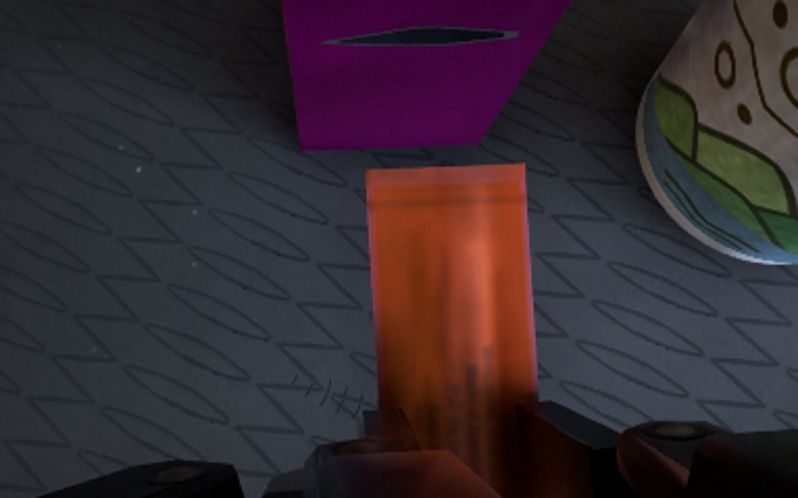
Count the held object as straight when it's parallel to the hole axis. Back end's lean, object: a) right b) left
b

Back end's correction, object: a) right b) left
a

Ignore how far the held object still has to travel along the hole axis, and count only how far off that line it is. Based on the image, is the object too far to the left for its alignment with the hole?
No

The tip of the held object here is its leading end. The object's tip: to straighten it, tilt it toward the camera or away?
Away, by 11°.

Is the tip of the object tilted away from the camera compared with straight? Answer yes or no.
no

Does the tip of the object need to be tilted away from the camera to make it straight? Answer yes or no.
yes

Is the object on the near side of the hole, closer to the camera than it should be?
No
